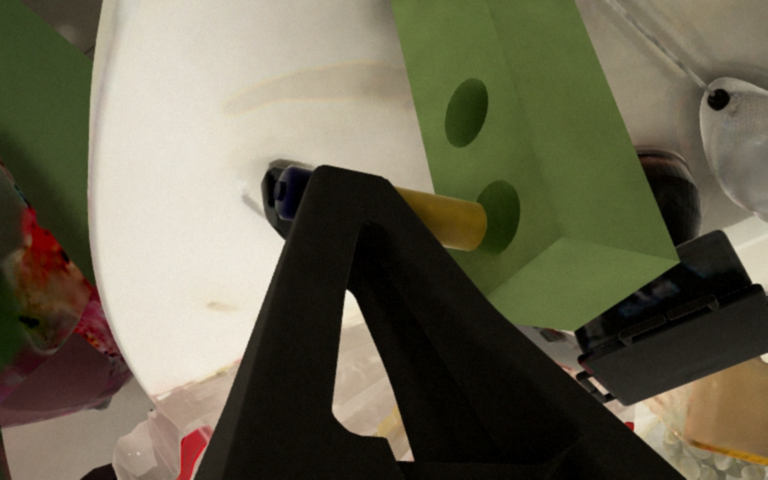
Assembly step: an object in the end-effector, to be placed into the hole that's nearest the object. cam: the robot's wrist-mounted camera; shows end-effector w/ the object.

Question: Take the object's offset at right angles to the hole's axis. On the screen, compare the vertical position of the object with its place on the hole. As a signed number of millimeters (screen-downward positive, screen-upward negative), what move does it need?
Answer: -2.6 mm

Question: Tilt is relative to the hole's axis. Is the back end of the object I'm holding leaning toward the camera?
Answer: No.

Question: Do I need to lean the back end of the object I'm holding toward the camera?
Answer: Yes.

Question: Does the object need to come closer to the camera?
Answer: Yes.

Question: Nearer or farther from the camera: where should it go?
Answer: nearer

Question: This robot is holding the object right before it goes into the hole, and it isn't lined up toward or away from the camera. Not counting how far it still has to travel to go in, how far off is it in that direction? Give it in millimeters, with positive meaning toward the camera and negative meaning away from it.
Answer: -1.8 mm
